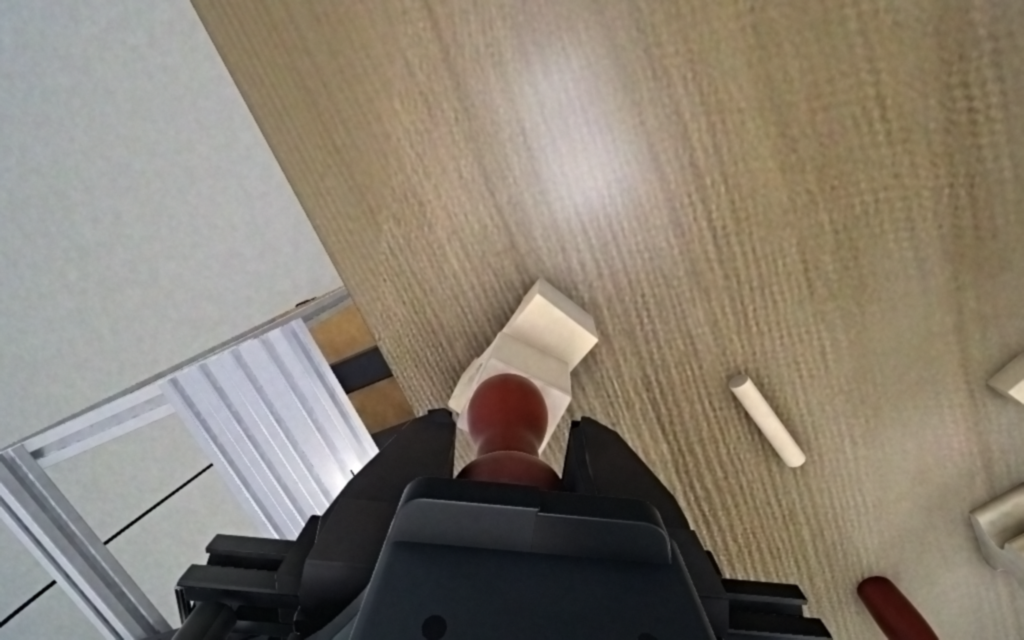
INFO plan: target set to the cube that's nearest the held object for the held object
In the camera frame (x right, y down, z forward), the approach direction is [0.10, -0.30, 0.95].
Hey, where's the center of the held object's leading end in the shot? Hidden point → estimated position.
(507, 406)

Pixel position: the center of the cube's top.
(513, 413)

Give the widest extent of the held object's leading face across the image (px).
75

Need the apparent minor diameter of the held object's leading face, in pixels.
66

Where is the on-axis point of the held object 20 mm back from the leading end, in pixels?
(507, 441)

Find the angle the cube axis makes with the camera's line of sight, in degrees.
30

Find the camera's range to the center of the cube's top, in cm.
14.9 cm

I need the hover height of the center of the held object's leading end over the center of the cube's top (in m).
0.0031

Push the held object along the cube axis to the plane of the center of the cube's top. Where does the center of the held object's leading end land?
(508, 401)

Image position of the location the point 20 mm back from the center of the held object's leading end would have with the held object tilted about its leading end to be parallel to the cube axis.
(499, 440)

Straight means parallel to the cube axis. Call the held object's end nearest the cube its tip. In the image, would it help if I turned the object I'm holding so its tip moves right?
Yes

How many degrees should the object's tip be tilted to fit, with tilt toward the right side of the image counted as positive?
6°

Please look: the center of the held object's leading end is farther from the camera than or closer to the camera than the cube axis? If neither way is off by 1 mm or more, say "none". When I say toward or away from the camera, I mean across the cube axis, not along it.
closer

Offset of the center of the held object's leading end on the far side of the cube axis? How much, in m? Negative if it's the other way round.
-0.0040
